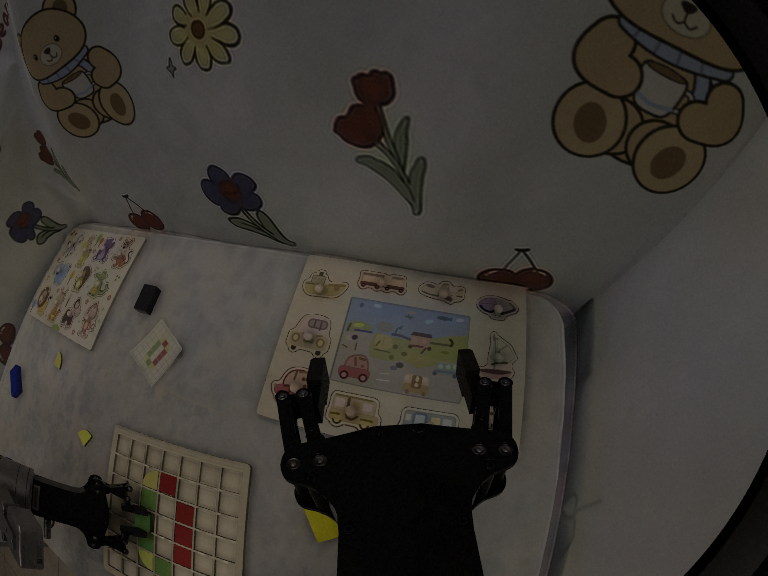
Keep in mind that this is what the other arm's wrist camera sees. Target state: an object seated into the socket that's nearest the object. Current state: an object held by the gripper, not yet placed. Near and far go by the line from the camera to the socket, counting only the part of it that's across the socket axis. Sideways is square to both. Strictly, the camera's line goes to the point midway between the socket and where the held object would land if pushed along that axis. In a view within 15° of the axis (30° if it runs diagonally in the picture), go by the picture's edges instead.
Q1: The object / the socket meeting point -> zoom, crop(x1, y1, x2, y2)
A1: crop(80, 440, 180, 540)
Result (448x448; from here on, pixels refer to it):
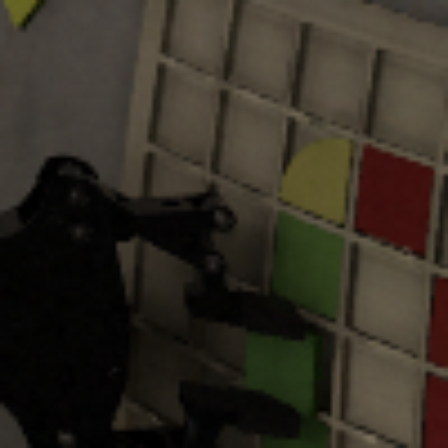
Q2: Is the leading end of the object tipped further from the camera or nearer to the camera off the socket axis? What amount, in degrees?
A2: further, 1 degree
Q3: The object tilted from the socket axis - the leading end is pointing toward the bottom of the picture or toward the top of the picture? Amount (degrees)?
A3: 0 degrees
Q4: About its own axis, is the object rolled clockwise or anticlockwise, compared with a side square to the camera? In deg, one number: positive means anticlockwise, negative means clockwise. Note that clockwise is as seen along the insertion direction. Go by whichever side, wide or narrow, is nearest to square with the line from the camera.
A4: -26
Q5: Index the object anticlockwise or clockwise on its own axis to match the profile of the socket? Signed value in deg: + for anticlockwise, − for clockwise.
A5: 0
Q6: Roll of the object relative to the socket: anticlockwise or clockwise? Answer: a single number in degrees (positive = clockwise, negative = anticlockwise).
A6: 0
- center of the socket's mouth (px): (298, 359)
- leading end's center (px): (286, 361)
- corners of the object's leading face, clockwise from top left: (257, 305), (323, 335), (318, 417), (252, 384)
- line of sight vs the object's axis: 42 degrees
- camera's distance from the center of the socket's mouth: 48.7 cm
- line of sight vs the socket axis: 42 degrees
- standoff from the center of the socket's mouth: 3.5 mm
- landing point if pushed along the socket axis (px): (294, 360)
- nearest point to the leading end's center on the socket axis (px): (291, 360)
